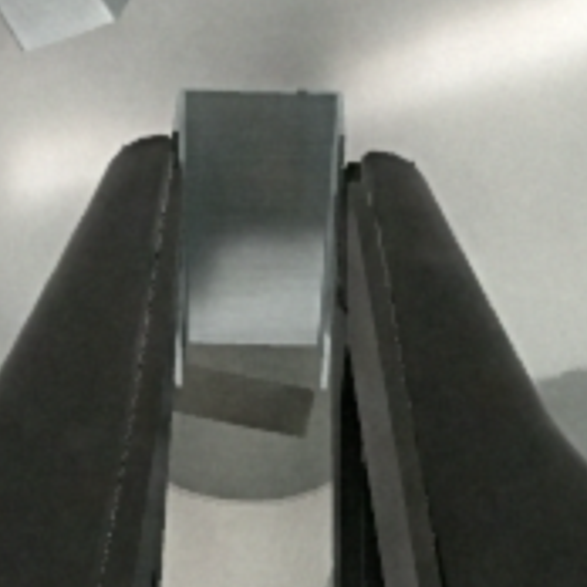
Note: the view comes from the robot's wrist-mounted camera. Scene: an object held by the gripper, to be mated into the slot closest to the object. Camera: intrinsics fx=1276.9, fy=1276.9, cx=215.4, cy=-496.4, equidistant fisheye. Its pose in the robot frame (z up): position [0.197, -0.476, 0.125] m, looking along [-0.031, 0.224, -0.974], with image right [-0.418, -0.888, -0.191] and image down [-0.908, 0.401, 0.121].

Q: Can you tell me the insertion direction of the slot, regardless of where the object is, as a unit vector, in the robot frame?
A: [-0.85, 0.53, 0.00]
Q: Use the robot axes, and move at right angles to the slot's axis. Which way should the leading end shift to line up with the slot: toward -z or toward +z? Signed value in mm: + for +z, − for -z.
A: -2.0
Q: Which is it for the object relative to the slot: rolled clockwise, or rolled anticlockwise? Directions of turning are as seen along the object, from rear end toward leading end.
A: Anticlockwise
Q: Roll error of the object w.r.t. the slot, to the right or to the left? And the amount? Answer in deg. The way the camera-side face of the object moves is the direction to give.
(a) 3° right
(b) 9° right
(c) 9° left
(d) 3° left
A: b
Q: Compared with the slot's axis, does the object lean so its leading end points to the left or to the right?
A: Right
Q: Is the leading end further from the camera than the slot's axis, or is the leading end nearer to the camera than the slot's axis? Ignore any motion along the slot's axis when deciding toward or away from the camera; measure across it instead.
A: Nearer
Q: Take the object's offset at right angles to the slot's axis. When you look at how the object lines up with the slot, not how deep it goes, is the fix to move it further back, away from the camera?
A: Yes
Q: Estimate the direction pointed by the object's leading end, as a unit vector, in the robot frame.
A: [-0.90, 0.44, -0.02]
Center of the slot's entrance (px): (239, 399)
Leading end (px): (252, 363)
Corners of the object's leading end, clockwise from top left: (180, 338), (325, 341), (326, 388), (175, 384)
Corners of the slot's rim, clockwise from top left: (175, 361), (316, 389), (305, 438), (159, 408)
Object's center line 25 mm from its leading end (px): (258, 154)
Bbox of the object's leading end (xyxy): [175, 338, 326, 388]
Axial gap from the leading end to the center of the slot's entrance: 7.5 mm
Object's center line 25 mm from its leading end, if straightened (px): (292, 154)
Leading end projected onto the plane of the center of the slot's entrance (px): (241, 415)
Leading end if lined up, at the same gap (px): (249, 348)
